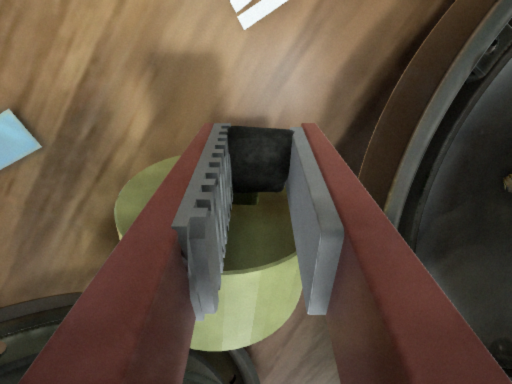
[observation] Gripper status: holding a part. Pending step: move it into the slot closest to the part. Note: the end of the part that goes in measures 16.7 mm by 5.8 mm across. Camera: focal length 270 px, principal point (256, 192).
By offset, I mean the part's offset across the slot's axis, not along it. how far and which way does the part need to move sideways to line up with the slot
10 mm left
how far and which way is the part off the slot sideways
10 mm right
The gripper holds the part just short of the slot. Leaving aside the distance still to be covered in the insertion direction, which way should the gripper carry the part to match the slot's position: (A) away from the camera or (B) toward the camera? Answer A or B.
A
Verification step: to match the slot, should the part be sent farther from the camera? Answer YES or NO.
YES
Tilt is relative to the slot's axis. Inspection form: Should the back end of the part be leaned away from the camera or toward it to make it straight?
The back end should be leaned 18° away from the camera.
